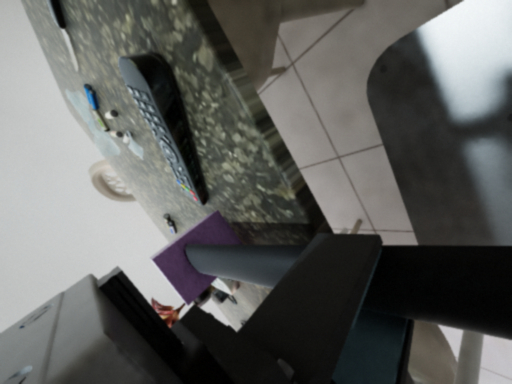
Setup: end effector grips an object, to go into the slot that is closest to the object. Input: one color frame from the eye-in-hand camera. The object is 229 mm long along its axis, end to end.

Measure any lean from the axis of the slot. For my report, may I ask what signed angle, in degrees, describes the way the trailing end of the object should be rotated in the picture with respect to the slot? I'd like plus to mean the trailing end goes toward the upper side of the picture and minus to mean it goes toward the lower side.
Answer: +2°

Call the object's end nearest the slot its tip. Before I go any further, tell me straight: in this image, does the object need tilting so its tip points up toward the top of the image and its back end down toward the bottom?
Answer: No

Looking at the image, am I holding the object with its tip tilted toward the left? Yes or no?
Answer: Yes
